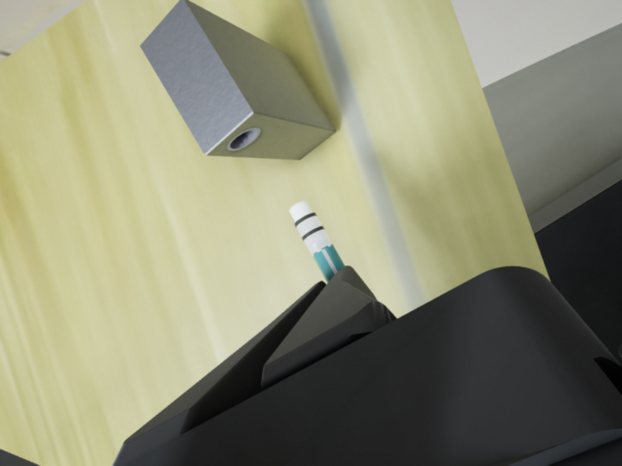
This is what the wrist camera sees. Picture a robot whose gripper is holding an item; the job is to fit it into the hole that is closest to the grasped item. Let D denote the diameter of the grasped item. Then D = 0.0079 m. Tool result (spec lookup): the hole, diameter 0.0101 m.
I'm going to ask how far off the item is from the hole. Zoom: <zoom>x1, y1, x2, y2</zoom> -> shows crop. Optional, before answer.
<zoom>180, 100, 380, 300</zoom>
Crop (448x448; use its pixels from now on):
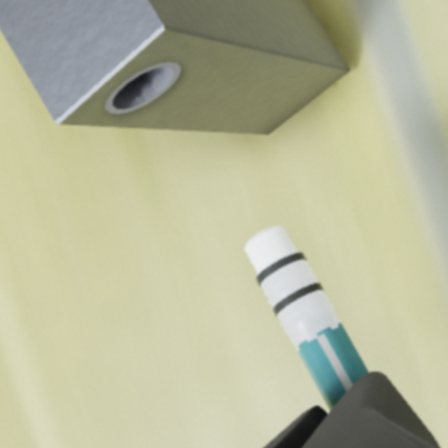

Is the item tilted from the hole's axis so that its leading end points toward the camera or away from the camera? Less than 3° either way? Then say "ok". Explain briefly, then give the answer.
If it were straight, the item would be seen about 80° from end-on
It's seen about 75° from end-on
Its rear end leans 80 - 75 = 5° toward the camera, so its leading end points away from the camera
Answer: away

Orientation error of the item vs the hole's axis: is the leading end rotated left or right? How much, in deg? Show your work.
Leading end at [262, 235]
20 mm back along its center line: [328, 354]
If it were straight, that would be at [333, 352]
The difference has a component of 5.3 px left
At about 6.96 px/mm, that's 5.3 / 6.96 = 0.8 mm
Its rear end leans asin(0.8 / 20) = 2° that way, so its leading end points right
Answer: right, 2°

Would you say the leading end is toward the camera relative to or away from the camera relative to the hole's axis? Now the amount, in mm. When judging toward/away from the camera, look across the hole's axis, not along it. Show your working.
Leading end at [262, 235], hole at [143, 88]
Gap along the axis ≈ 27.0 mm
Pushed straight in, it lands at [169, 83]
Its miss has a component of 9.2 px away from the camera
Scale that way ≈ 2.45 px/mm
Offset = 9.2 / 2.45 = 3.8 mm
Answer: away, 3.8 mm

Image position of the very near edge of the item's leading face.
[259, 230]

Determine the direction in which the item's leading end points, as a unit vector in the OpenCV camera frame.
[-0.48, -0.86, 0.18]

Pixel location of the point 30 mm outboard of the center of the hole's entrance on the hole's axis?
[249, 262]
